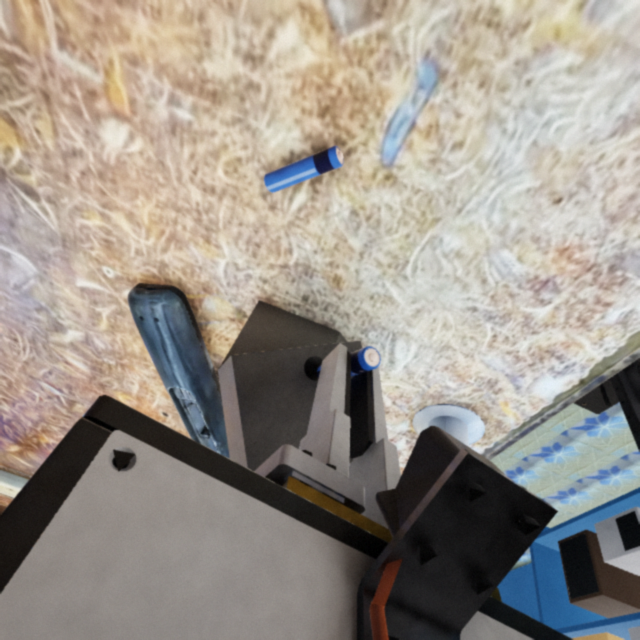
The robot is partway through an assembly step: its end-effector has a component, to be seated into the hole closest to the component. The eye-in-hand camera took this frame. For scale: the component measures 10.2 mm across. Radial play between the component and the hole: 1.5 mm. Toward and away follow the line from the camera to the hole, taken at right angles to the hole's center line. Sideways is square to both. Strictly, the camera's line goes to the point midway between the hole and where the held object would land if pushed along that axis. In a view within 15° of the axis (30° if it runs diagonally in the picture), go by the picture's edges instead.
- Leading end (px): (324, 374)
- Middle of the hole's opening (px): (315, 368)
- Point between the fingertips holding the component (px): (350, 366)
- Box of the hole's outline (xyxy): [304, 356, 327, 380]
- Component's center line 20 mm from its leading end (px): (345, 366)
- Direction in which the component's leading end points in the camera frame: [-0.48, 0.29, 0.83]
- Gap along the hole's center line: 4.1 mm
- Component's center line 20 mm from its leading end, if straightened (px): (341, 366)
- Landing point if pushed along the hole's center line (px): (321, 375)
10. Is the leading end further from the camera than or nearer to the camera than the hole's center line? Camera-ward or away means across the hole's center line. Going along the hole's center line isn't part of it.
Further
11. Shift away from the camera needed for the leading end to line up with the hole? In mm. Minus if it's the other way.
-1.2
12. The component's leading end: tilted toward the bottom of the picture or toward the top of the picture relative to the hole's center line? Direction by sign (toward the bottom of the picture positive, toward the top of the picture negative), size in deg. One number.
-3
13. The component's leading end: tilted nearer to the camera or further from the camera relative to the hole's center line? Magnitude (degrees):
4° nearer
